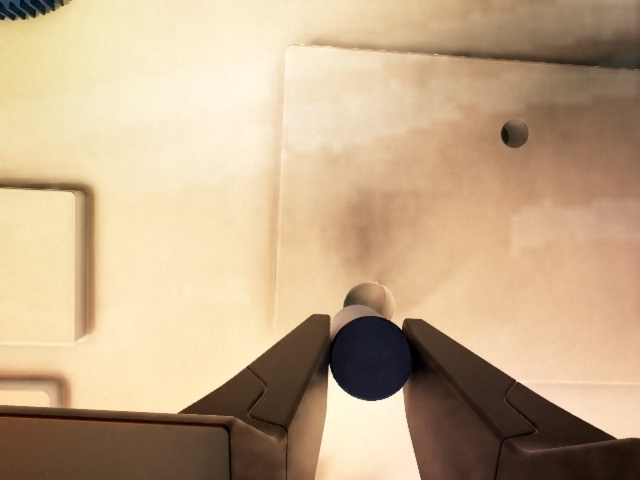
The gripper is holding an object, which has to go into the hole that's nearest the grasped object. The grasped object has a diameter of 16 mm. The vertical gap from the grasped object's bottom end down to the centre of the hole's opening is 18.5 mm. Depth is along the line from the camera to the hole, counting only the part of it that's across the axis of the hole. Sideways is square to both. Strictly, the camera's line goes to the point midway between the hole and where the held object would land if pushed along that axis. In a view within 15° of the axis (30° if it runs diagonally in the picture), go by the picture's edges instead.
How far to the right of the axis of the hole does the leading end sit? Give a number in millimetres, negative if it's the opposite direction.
-7.3
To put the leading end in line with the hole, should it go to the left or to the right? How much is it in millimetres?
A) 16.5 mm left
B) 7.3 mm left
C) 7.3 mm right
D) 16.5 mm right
C
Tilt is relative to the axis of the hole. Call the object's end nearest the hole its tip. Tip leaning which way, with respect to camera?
Away from the camera.
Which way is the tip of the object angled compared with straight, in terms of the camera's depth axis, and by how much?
Away from the camera, 12°
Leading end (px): (357, 332)
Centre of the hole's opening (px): (369, 307)
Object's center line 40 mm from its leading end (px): (367, 351)
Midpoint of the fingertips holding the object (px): (360, 339)
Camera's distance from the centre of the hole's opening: 16.4 cm
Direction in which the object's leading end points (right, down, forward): [0.02, 0.09, 1.00]
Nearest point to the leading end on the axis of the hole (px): (380, 322)
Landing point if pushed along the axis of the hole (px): (348, 316)
